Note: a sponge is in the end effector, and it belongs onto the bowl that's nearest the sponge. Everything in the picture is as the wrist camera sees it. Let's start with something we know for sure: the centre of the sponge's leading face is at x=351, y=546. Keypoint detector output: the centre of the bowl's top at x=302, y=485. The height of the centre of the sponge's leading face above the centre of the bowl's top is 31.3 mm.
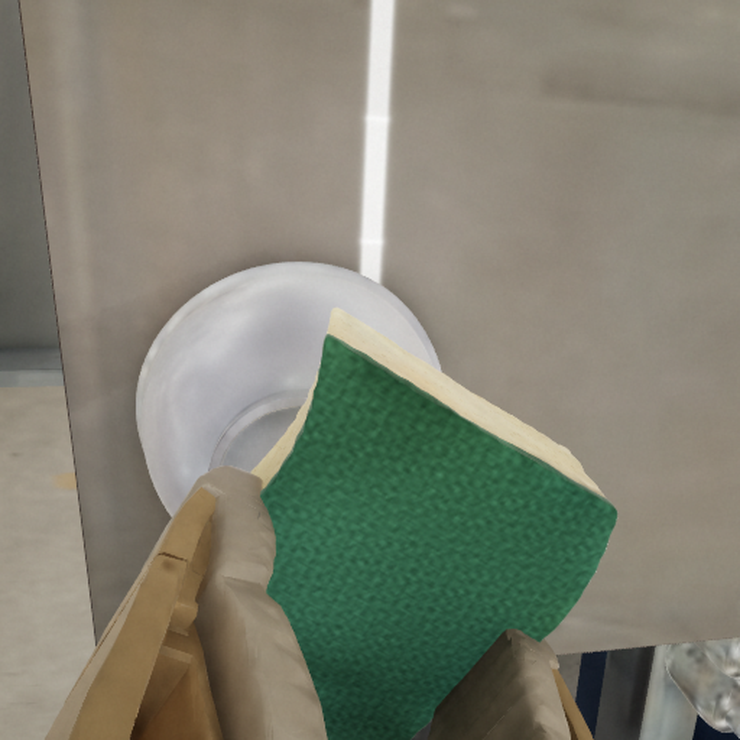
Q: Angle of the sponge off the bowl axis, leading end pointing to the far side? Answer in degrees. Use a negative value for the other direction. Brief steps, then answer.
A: If it were straight, the sponge would be seen about 32° from end-on
It's seen about 36° from end-on
Its back end leans 36 - 32 = 4° to the far side, so its leading end points to the near side
So: -4
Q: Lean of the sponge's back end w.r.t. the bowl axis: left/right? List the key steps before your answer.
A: Leading end at x=351, y=546
20 mm back along its center line: x=349, y=598
If it were straight, that would be at x=361, y=592
The difference has a component of 13.1 px left
At about 4.3 px/mm, that's 13.1 / 4.3 = 3.0 mm
Its back end leans asin(3.0 / 20) = 9° that way, so its leading end points right
So: left
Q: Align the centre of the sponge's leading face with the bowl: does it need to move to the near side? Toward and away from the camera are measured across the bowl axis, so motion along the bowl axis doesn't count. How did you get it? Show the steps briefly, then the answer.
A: Leading end at x=351, y=546, bowl at x=302, y=485
Gap along the axis ≈ 31.3 mm
Pushed straight on, it lands at x=340, y=492
Its miss has a component of 13.3 px to the far side
Scale that way ≈ 2.91 px/mm
Offset = 13.3 / 2.91 = 4.6 mm
So: yes
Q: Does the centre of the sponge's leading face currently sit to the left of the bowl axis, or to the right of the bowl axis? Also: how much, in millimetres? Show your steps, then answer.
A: Leading end at x=351, y=546, bowl at x=302, y=485
Gap along the axis ≈ 31.3 mm
Pushed straight on, it lands at x=340, y=492
Its miss has a component of 36.5 px right
Scale that way ≈ 3.2 px/mm
Offset = 36.5 / 3.2 = 11.4 mm
So: right, 11.4 mm
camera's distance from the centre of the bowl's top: 18.9 cm
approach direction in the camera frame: [-0.14, -0.25, 0.96]
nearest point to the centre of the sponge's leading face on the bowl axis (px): x=306, y=538
